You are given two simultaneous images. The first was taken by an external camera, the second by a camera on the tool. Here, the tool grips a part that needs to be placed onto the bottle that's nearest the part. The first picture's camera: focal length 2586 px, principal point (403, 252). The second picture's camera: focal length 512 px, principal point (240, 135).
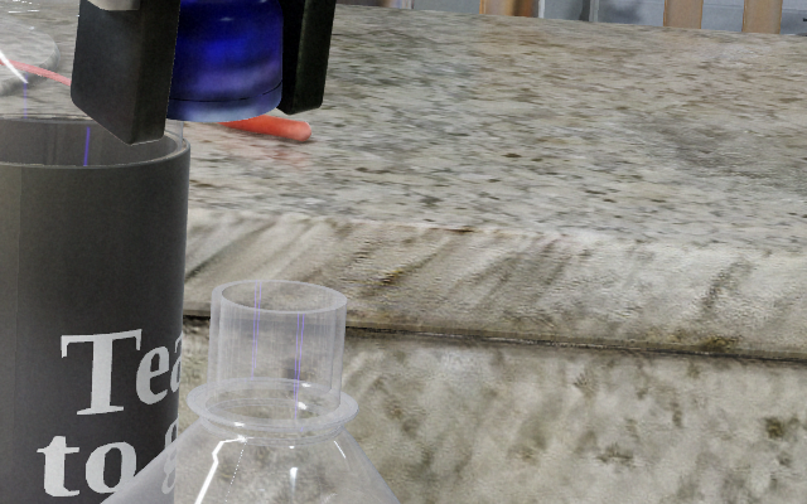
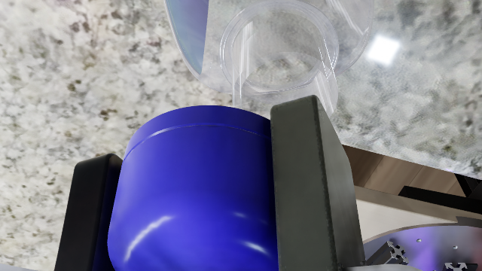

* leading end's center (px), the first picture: (198, 95)
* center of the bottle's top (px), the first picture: (279, 295)
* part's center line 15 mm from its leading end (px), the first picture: (201, 17)
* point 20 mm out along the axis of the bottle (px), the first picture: (285, 190)
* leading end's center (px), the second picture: (215, 169)
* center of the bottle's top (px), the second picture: (285, 98)
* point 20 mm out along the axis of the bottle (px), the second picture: (292, 153)
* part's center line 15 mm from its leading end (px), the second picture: (208, 246)
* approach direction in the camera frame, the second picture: [-0.01, -0.62, 0.78]
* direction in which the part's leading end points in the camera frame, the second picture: [0.03, -0.73, 0.69]
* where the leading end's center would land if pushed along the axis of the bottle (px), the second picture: (220, 62)
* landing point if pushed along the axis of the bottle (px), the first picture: (189, 282)
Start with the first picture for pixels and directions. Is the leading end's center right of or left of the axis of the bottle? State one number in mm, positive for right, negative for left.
-17
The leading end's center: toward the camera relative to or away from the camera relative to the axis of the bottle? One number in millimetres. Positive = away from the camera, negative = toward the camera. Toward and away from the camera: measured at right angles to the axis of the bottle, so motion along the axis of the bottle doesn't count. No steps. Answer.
6
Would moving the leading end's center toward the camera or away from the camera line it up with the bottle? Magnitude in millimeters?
toward, 6 mm
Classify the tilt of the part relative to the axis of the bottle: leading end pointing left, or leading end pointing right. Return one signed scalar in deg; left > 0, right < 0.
0
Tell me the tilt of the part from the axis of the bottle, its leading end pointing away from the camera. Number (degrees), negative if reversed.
9
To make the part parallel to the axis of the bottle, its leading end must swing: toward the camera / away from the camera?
toward
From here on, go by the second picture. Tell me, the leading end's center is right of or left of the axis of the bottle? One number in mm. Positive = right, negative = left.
-14
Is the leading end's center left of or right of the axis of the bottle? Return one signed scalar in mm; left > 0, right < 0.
14
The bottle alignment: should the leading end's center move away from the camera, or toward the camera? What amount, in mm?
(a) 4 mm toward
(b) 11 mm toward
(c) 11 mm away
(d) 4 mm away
c
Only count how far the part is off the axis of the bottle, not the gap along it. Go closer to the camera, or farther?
Farther.
